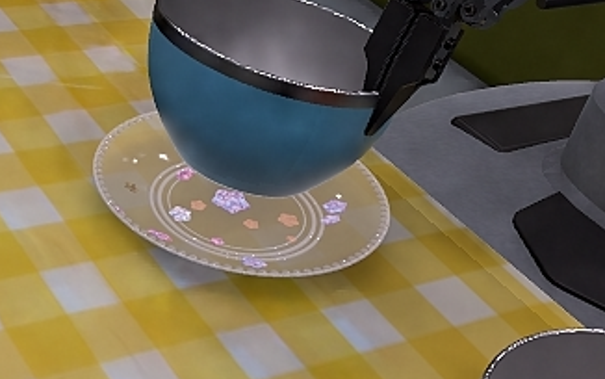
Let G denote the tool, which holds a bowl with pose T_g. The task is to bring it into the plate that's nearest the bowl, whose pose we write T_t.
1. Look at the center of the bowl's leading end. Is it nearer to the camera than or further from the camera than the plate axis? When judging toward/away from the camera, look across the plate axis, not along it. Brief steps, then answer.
Bottom at [242, 161], plate at [242, 182]
Gap along the axis ≈ 7.4 mm
Pushed straight in, it lands at [240, 174]
Its miss has a component of 6.8 px further from the camera
Scale that way ≈ 1.09 px/mm
Offset = 6.8 / 1.09 = 6.2 mm
=> Further
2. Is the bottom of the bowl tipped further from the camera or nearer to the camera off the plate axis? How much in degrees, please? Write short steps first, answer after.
Bottom at [242, 161]
50 mm back along its center line: [273, 67]
If it were straight, that would be at [262, 69]
The difference has a component of 5.1 px further from the camera
At about 0.95 px/mm, that's 5.1 / 0.95 = 5.4 mm
Its upper end leans asin(5.4 / 50) = 6° that way, so its bottom points nearer to the camera
=> Nearer, 6°
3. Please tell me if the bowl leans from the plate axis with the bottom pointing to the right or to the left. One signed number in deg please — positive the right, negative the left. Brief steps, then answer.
Bottom at [242, 161]
50 mm back along its center line: [273, 67]
If it were straight, that would be at [262, 69]
The difference has a component of 9.9 px to the right
At about 2.16 px/mm, that's 9.9 / 2.16 = 4.6 mm
Its upper end leans asin(4.6 / 50) = 5° that way, so its bottom points to the left
=> -5
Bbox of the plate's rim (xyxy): [100, 109, 383, 269]
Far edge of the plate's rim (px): [256, 115]
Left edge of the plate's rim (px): [103, 150]
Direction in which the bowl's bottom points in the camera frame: [-0.27, 0.89, 0.36]
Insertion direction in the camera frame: [-0.17, 0.88, 0.45]
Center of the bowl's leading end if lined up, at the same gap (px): [245, 168]
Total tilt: 8°
